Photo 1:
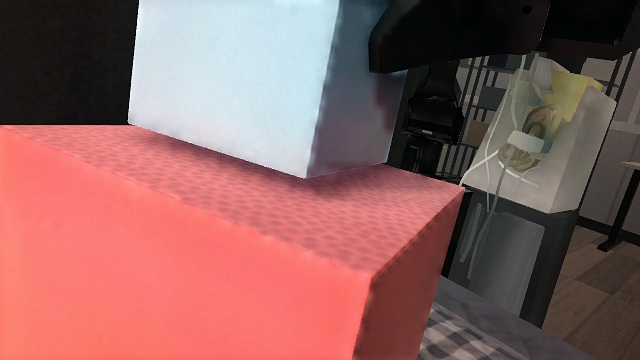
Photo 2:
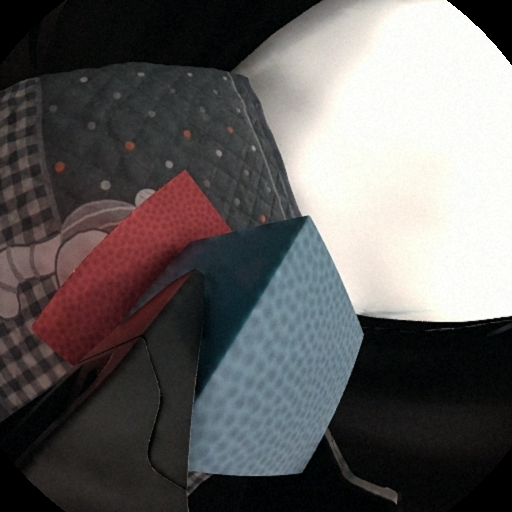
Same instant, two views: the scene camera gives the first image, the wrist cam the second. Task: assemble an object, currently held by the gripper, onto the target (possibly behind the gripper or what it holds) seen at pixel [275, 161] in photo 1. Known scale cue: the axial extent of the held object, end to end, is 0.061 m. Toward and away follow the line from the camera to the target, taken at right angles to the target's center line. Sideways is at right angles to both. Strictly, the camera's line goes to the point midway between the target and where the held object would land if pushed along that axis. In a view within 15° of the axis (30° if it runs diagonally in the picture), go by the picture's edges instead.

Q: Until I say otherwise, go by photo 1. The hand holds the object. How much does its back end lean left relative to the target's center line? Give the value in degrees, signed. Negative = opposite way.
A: 0
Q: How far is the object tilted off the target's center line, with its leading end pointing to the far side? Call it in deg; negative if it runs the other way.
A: -1
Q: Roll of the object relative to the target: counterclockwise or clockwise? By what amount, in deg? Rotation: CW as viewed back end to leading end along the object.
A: 0 degrees
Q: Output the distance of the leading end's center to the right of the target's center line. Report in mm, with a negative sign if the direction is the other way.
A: -2.2
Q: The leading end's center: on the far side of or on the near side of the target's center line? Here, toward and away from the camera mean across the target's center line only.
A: far side
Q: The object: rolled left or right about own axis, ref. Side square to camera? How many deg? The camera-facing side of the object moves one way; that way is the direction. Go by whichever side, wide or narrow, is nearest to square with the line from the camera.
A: left, 33 degrees
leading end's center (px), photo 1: [270, 145]
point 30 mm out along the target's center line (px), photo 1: [293, 60]
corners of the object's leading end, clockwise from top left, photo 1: [126, 124], [252, 126], [386, 162], [304, 180]
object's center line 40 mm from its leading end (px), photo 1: [293, 14]
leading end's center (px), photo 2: [193, 334]
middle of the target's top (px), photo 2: [187, 316]
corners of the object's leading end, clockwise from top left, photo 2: [189, 240], [259, 318], [202, 408], [100, 348]
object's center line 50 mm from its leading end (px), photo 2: [279, 370]
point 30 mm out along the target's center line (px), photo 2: [226, 328]
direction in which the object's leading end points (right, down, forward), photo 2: [-0.70, 0.06, 0.71]
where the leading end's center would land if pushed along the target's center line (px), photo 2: [190, 332]
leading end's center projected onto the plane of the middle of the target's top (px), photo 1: [269, 155]
